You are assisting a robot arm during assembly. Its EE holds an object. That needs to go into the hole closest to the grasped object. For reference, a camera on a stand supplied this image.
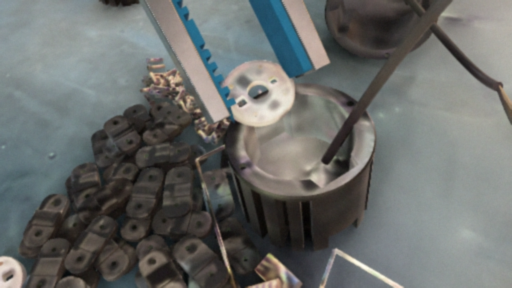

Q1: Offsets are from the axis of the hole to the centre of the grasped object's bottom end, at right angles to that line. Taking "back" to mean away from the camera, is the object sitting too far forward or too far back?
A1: too far back
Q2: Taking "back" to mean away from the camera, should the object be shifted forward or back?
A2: forward
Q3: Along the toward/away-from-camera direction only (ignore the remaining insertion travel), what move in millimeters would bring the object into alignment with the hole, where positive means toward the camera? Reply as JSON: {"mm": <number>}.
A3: {"mm": 16.2}
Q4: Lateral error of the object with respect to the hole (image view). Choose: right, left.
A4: Left
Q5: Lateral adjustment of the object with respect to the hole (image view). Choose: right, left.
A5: Right
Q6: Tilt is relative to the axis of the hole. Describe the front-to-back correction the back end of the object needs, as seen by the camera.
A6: Leaning away from the camera
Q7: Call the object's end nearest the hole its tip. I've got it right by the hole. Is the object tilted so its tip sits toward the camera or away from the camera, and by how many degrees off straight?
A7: Tip away from the camera, 15°
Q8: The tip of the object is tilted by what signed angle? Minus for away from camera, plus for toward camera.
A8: -15°
